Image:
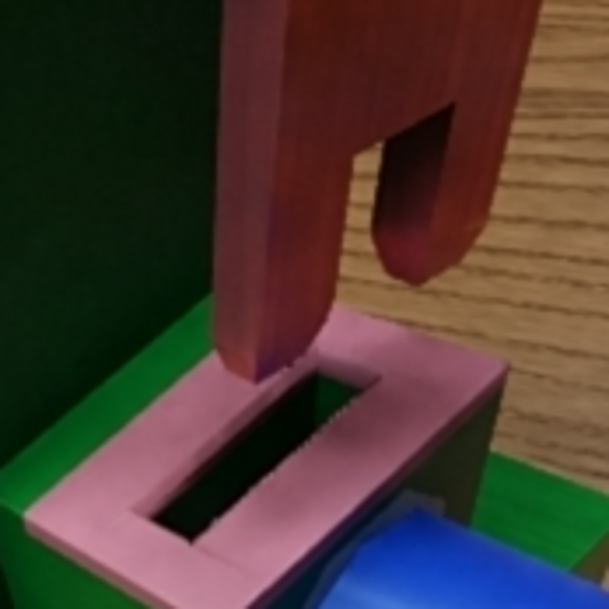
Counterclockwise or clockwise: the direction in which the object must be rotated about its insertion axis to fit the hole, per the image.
counterclockwise
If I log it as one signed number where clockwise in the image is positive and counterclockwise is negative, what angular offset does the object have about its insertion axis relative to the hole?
6°
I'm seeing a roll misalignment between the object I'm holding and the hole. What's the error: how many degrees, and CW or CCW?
6° CW
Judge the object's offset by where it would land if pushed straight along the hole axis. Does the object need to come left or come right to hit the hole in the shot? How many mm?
Left, 5.4 mm
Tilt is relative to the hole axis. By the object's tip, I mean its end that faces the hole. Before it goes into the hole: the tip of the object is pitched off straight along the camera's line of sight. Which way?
Toward the lens
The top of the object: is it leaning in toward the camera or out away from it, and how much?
Out away from the camera, 6 degrees
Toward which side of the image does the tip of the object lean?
Left
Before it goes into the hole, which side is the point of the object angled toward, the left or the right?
It's angled toward the left.
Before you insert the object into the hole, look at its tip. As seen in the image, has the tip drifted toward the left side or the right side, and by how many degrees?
The left side, 4 degrees
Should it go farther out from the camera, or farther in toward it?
Farther out from the camera, 0.8 mm.
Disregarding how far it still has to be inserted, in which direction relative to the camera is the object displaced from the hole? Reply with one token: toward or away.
toward
